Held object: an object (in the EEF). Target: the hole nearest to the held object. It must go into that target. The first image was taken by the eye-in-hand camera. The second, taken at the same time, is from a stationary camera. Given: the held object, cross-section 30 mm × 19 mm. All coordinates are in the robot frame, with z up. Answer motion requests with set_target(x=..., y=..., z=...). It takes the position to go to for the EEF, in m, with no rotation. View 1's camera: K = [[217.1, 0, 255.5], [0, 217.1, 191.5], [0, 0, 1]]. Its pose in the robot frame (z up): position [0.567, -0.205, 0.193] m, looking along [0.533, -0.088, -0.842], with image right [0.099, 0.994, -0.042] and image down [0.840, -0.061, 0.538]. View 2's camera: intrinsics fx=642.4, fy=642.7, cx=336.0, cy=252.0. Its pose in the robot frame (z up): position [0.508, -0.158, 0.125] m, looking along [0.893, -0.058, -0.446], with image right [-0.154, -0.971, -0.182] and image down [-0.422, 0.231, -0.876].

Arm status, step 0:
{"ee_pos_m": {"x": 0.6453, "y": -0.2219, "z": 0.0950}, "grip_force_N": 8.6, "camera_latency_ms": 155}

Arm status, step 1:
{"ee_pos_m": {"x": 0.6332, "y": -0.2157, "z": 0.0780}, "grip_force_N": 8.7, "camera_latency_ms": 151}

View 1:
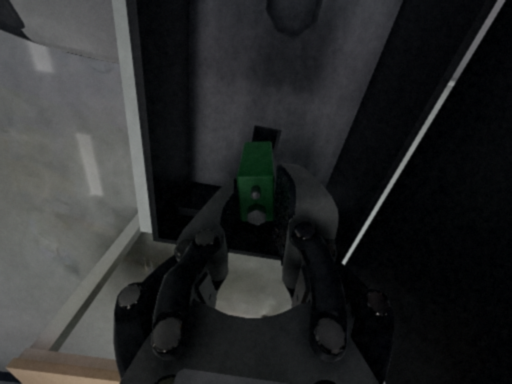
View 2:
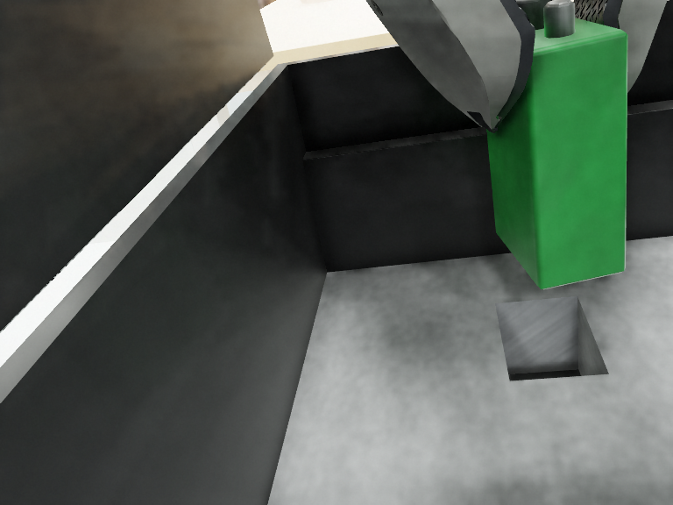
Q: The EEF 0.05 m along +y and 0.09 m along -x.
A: set_target(x=0.5432, y=-0.1657, z=0.0780)
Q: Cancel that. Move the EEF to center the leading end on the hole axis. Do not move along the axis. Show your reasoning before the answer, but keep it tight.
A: Now at {"x": 0.6332, "y": -0.2157, "z": 0.0780}
Move by {"x": -0.0021, "y": 0.0040, "z": 0.0000}
x: 0.6332 - 0.0021 = 0.6311
y: -0.2157 + 0.0040 = -0.2117
z: 0.0780 + 0.0000 = 0.0780
=> set_target(x=0.6311, y=-0.2117, z=0.0780)
